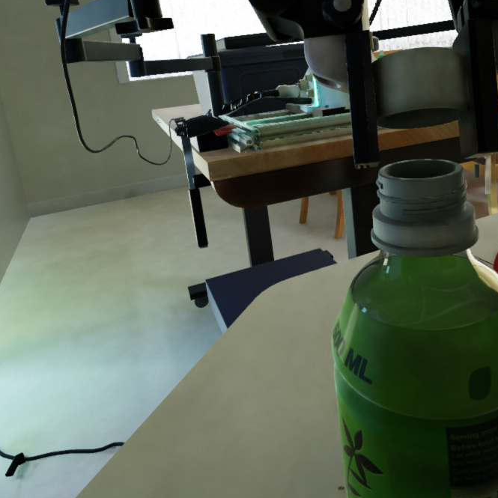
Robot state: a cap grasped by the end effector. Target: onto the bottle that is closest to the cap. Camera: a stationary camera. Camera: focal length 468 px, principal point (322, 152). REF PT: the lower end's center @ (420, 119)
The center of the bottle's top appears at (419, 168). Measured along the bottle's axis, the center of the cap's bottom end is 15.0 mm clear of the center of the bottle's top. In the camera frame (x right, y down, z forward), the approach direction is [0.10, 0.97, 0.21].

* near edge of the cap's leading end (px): (418, 107)
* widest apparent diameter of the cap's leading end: 103 px
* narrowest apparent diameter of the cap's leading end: 21 px
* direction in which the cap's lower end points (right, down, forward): [0.07, 0.99, -0.16]
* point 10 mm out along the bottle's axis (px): (418, 136)

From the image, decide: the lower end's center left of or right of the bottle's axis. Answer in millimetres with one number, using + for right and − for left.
+1

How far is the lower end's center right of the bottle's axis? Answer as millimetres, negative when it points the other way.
+1

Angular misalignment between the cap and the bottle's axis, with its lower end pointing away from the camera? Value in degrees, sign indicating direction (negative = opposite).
-21

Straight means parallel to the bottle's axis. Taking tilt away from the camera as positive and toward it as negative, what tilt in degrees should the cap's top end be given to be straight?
-21°

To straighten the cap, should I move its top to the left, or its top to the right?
Top to the right
